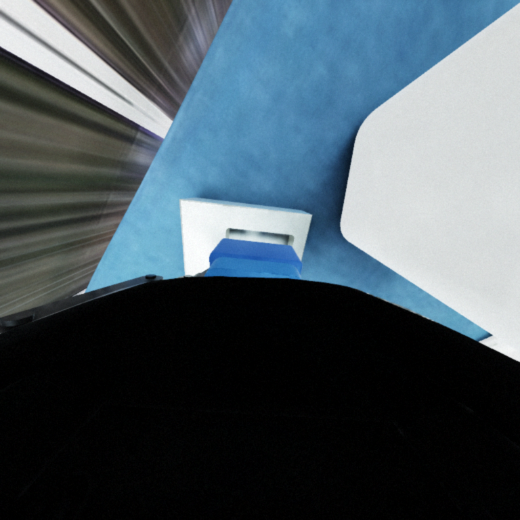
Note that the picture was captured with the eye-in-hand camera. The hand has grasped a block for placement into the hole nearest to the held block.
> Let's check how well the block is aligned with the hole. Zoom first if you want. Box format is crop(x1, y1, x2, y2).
crop(180, 190, 320, 330)
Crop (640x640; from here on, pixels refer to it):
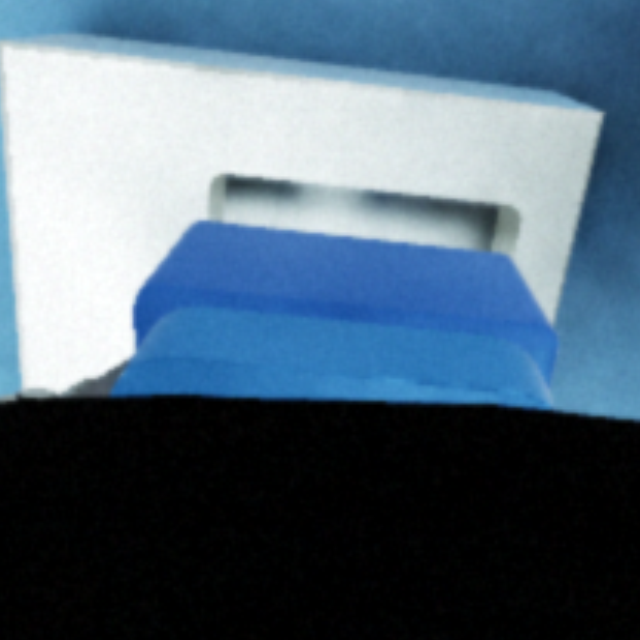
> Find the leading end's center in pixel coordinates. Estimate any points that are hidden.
(337, 383)
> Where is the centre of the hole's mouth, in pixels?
(351, 334)
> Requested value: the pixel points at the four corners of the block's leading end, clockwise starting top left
(186, 217), (518, 254), (463, 521), (180, 495)
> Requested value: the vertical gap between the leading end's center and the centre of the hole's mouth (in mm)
15 mm
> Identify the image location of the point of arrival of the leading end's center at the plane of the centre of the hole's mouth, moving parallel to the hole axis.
(338, 352)
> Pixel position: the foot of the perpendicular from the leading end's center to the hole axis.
(351, 363)
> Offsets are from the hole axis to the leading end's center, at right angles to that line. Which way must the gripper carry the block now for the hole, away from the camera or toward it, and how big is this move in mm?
Toward the camera, 5 mm.
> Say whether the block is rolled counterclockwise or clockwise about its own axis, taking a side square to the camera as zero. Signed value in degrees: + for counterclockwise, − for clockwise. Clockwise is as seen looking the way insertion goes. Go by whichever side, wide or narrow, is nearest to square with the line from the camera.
-2
